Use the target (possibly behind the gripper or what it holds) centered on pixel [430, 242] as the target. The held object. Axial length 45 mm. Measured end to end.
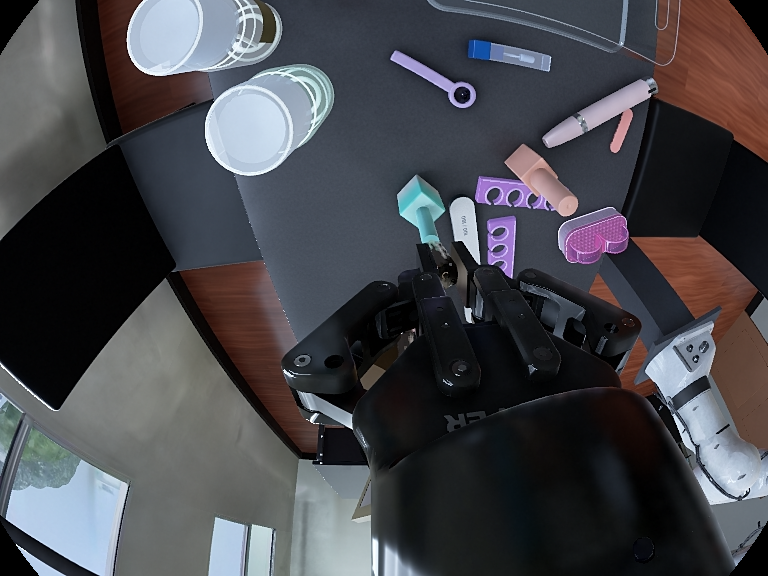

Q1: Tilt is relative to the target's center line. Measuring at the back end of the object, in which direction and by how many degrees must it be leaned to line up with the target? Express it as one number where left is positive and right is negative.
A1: +5°
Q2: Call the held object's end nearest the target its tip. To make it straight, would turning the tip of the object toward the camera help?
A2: Yes
